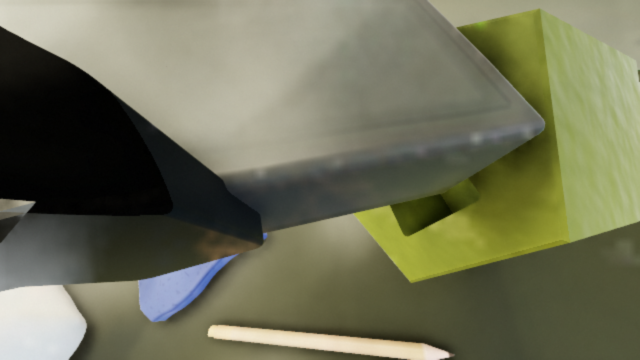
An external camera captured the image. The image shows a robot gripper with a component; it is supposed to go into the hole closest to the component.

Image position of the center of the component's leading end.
(433, 95)
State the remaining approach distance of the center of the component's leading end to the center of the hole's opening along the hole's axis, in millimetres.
5.4 mm
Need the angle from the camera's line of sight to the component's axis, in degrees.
49
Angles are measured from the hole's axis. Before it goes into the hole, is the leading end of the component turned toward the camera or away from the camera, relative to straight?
toward
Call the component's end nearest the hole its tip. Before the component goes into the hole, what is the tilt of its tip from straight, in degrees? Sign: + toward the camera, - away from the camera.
+8°
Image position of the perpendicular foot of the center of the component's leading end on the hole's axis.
(388, 157)
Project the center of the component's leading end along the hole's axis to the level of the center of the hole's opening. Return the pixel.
(447, 97)
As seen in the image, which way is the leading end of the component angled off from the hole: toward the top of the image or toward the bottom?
top
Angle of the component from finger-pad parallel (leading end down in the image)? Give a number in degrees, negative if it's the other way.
1
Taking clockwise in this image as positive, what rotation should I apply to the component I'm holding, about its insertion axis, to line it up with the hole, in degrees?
-6°
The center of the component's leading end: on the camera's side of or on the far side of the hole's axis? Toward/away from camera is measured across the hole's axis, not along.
camera's side
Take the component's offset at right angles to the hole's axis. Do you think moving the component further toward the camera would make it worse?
Yes
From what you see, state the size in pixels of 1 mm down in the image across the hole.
2.6
